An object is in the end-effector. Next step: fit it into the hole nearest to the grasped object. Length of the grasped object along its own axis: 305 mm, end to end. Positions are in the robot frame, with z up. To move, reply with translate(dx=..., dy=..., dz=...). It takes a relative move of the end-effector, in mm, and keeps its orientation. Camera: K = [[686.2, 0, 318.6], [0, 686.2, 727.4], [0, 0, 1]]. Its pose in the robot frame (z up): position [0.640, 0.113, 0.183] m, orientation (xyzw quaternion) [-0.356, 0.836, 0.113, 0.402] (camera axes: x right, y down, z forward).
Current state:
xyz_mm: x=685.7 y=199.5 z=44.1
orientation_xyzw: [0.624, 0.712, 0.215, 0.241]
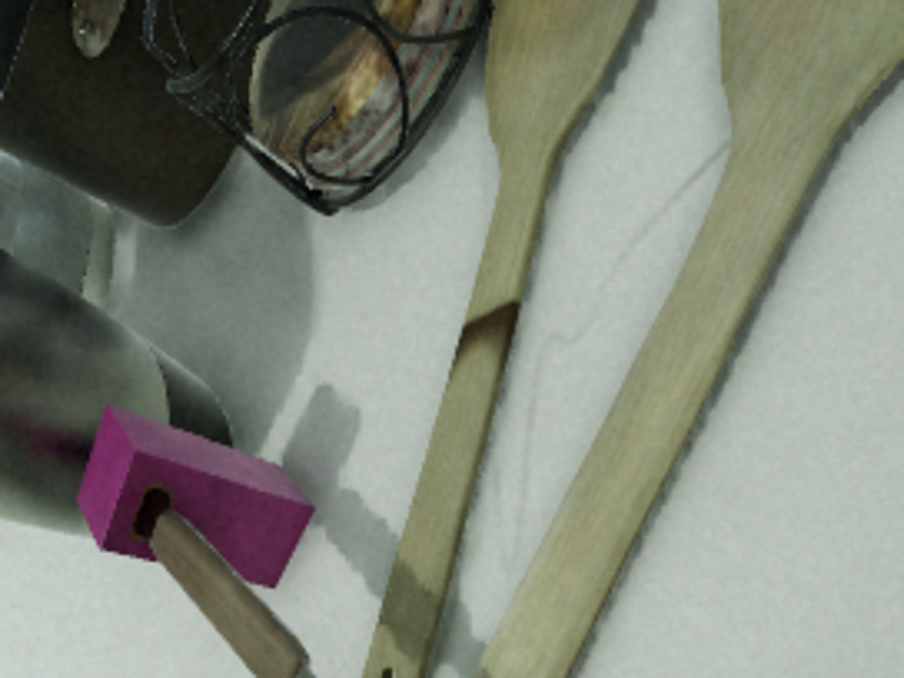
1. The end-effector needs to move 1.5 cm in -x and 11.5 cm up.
translate(dx=-15.0, dy=0.0, dz=115.0)
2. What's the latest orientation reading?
[0.624, 0.712, 0.215, 0.241]
